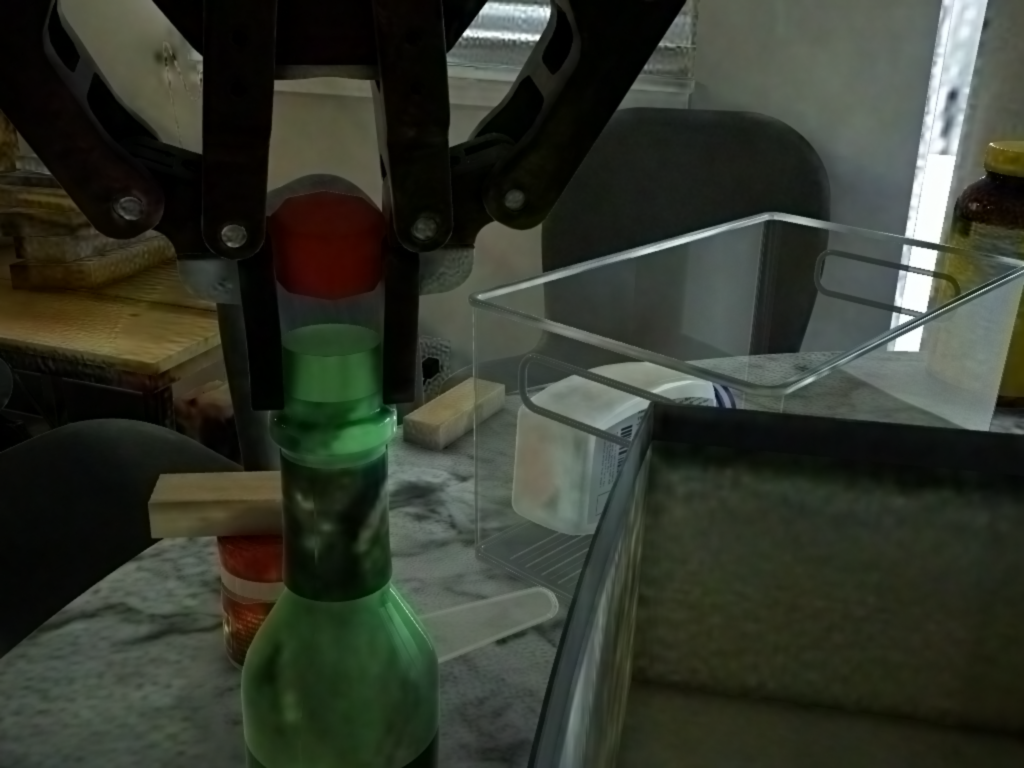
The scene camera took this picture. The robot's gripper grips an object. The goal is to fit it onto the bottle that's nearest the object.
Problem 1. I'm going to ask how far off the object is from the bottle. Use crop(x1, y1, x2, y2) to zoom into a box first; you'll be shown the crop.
crop(220, 200, 430, 410)
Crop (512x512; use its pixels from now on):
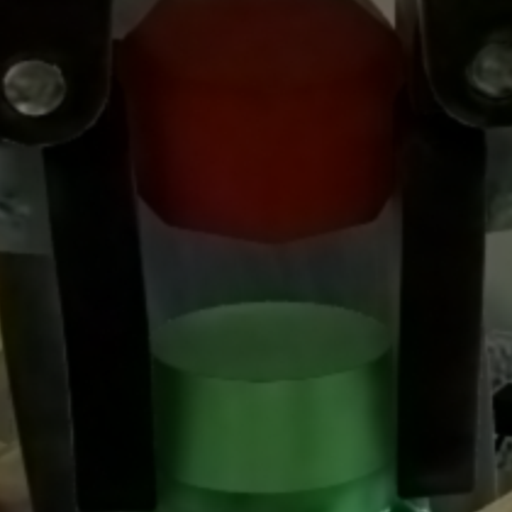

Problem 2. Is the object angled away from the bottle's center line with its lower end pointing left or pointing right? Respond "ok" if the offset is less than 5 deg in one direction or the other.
ok

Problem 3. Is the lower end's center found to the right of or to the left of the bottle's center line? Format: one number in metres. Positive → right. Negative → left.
0.000

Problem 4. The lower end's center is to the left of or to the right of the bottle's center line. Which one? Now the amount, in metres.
0.000 m

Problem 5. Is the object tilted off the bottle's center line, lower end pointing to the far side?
Yes

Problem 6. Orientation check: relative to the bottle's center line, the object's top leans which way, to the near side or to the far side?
Near side

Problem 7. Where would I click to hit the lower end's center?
(264, 172)

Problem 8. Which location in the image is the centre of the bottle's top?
(270, 339)

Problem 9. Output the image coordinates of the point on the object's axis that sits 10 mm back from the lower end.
(262, 69)

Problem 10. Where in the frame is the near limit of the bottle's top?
(272, 381)

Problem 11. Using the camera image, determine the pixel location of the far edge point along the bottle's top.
(269, 300)

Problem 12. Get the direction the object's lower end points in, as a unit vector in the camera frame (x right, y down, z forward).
[-0.07, 0.82, 0.57]

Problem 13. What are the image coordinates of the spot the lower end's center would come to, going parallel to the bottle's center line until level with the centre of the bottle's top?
(270, 339)

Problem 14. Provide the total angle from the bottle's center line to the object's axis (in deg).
14 deg
